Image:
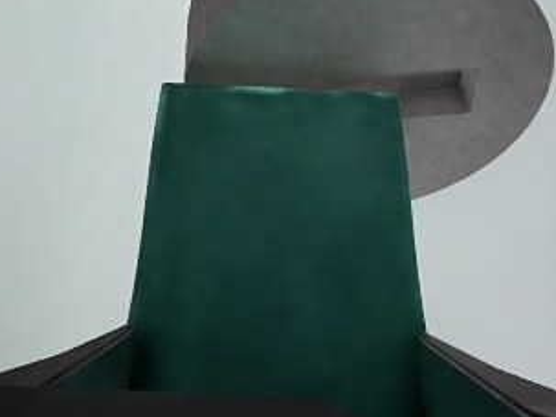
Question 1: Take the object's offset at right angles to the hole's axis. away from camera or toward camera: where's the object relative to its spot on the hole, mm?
toward camera, 15 mm
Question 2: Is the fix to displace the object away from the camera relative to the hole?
Yes
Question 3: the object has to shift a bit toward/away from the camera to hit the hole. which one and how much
away, 15 mm
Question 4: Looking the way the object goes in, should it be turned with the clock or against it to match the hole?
Against it
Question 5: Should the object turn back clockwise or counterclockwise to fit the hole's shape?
counterclockwise
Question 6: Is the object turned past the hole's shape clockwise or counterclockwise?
clockwise
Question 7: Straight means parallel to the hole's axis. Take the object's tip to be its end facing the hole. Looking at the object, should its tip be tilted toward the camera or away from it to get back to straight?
away
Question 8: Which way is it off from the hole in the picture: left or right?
Left
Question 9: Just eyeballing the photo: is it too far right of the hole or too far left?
It's too far left.
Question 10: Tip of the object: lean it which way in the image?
Left
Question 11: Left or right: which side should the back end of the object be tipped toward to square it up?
Right
